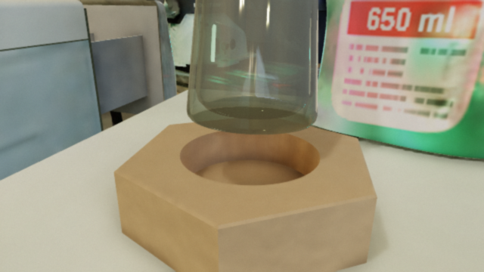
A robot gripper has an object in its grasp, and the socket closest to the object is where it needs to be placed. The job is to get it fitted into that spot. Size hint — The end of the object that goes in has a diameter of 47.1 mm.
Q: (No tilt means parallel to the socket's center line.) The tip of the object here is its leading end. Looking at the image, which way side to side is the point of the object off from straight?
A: Left

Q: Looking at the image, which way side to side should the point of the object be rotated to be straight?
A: Right

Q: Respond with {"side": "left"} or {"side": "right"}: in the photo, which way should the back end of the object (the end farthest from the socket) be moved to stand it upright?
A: {"side": "left"}

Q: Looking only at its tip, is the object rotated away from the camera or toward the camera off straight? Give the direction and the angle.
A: Toward the camera, 32°

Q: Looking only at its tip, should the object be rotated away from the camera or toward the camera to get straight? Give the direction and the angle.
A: Away from the camera, 32°
